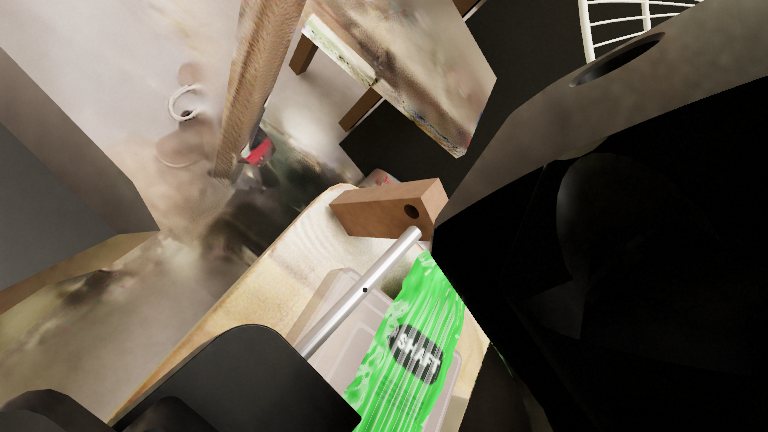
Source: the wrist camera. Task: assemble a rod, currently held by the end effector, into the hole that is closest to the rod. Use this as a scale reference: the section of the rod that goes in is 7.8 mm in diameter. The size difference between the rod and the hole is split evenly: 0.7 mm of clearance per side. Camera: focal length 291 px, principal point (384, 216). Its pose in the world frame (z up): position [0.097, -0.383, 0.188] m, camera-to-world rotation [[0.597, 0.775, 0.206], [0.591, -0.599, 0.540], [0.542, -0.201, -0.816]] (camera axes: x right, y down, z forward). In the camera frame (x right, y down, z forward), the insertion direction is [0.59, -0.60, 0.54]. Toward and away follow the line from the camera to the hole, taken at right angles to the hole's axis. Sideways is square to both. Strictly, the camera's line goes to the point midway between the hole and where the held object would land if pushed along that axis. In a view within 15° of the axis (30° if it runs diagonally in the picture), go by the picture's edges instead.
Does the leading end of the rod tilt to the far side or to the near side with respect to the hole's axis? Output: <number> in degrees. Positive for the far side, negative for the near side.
-7
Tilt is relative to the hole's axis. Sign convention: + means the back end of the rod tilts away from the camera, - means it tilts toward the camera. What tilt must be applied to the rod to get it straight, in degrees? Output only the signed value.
-7
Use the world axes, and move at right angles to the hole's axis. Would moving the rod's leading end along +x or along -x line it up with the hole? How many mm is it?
9 mm -x
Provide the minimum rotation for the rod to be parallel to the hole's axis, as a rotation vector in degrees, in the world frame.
[-7, 0, 0]
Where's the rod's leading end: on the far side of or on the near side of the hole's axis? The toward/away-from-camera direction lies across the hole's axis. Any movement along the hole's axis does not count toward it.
far side
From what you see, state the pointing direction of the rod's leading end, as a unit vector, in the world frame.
[0.00, 0.99, 0.13]
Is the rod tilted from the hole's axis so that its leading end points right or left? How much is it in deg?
2 deg right
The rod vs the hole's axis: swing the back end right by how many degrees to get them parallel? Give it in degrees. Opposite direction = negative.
2
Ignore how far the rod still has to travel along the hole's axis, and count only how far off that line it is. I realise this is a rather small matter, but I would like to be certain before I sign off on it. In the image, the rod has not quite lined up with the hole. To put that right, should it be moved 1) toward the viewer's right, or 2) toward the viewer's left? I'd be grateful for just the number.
2
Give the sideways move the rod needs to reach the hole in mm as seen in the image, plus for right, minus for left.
-8 mm
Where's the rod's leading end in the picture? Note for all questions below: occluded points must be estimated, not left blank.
(416, 230)
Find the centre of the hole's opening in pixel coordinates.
(411, 211)
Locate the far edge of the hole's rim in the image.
(408, 215)
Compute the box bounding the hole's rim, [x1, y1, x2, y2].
[403, 204, 419, 219]
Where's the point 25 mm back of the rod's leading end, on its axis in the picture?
(384, 264)
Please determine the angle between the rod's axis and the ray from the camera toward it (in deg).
62
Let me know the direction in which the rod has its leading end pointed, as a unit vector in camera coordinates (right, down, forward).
[0.65, -0.62, 0.43]
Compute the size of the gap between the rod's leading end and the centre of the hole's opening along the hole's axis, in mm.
4
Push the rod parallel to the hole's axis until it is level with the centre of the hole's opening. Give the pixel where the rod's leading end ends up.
(421, 224)
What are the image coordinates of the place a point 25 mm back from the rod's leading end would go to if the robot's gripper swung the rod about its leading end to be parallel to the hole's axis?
(387, 264)
